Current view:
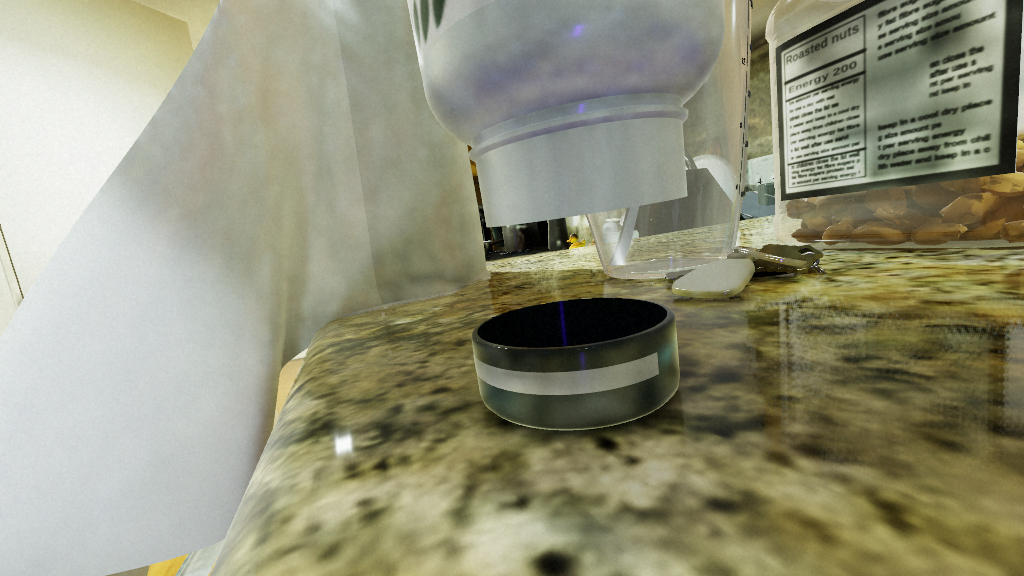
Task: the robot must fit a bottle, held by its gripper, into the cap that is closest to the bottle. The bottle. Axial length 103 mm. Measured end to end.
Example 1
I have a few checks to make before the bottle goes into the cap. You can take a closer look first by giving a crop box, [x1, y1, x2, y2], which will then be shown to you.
[330, 0, 850, 520]
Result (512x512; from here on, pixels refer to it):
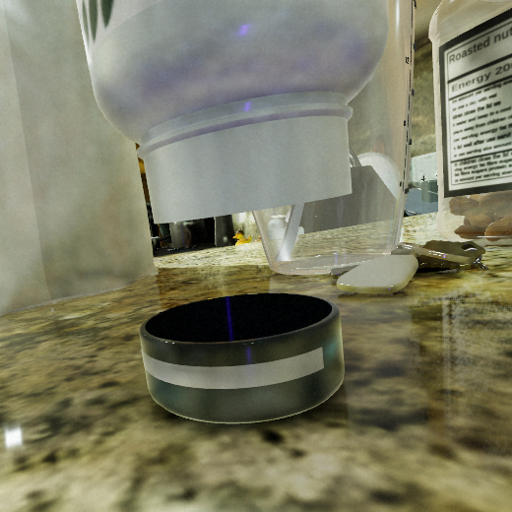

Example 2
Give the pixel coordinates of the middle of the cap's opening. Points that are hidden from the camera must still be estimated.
(234, 313)

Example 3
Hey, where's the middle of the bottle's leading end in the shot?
(247, 208)

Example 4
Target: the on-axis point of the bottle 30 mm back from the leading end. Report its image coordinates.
(227, 39)

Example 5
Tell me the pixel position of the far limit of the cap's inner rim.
(235, 295)

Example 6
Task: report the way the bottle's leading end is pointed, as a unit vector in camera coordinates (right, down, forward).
[0.16, 0.97, 0.19]

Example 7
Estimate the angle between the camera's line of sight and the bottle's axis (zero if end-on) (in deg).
88°

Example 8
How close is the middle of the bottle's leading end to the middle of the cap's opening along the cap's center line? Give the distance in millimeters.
20.6 mm

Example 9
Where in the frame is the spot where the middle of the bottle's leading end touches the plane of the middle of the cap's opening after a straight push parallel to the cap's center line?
(259, 311)

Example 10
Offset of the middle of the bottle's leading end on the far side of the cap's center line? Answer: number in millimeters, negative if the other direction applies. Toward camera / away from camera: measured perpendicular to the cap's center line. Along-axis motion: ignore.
-0.8

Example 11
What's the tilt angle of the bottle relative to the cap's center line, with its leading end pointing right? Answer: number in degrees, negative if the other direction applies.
+1

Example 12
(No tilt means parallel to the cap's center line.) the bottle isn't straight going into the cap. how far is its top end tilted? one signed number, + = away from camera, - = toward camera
-3°

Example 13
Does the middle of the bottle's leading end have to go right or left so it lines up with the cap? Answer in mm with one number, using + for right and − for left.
-4.9

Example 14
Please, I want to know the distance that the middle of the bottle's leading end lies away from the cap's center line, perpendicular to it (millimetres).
4.9 mm
